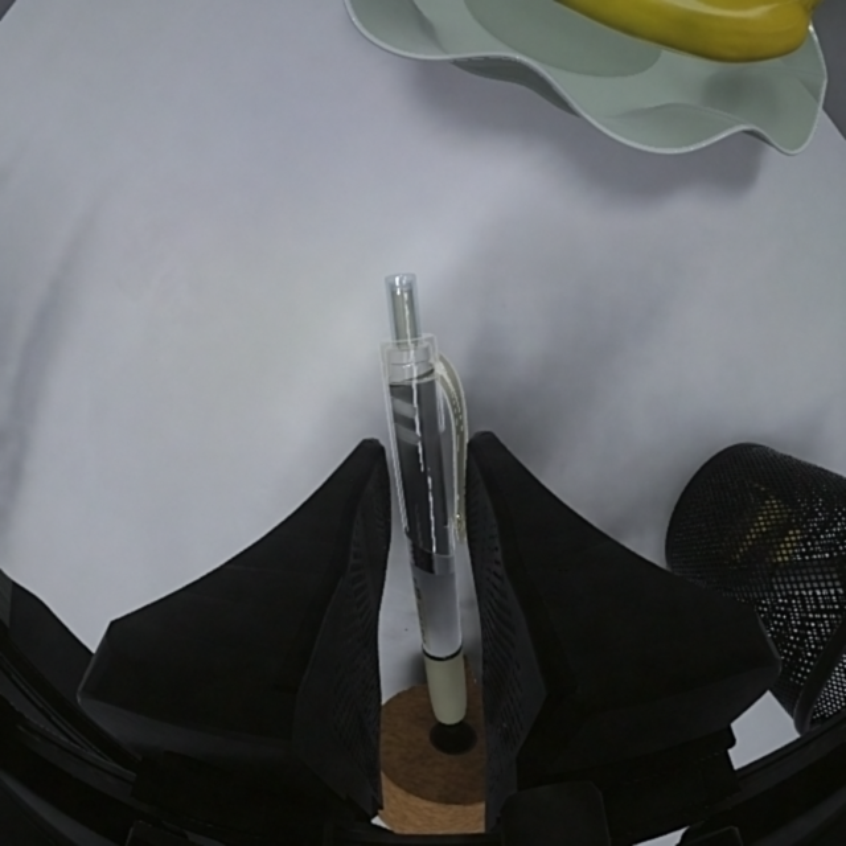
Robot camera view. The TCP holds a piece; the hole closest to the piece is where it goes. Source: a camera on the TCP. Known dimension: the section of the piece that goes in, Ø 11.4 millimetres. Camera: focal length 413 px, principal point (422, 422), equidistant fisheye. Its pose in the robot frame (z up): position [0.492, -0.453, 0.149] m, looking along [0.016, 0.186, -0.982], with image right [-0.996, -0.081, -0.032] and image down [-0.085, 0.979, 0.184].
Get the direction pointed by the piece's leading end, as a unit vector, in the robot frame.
[-0.17, 0.97, -0.16]
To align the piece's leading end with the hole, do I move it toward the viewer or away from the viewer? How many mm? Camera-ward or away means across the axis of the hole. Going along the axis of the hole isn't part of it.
2.6 mm toward
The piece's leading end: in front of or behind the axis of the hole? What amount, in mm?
2.6 mm behind
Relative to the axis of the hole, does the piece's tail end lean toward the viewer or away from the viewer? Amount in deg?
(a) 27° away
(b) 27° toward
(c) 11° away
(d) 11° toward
d
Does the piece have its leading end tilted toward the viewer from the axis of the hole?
no
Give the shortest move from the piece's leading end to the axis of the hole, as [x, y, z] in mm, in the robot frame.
[-0.5, 0.0, 2.8]
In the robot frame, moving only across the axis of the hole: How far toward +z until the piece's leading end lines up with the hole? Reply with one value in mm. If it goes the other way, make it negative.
2.8
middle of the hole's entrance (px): (453, 736)
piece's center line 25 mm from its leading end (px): (448, 697)
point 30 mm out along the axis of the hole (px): (464, 686)
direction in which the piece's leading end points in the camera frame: [0.10, 0.94, 0.34]
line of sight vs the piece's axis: 28°
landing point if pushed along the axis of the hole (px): (452, 731)
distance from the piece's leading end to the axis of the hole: 2.8 mm
